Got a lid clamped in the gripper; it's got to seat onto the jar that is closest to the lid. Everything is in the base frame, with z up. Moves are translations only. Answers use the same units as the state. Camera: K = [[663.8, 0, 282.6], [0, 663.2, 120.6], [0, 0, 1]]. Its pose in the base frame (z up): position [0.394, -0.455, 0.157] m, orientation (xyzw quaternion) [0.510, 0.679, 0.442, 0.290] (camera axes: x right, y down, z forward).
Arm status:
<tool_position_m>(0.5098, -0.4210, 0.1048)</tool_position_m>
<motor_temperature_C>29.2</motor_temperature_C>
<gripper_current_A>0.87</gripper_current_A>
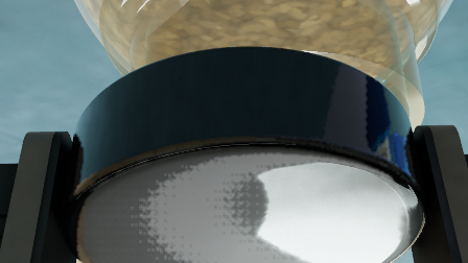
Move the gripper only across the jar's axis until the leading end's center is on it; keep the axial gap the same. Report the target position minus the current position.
(0.0006, 0.0071, 0.0000)

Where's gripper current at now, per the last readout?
0.87 A

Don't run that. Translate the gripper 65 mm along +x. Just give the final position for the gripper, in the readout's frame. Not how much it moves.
(0.5748, -0.4210, 0.1048)
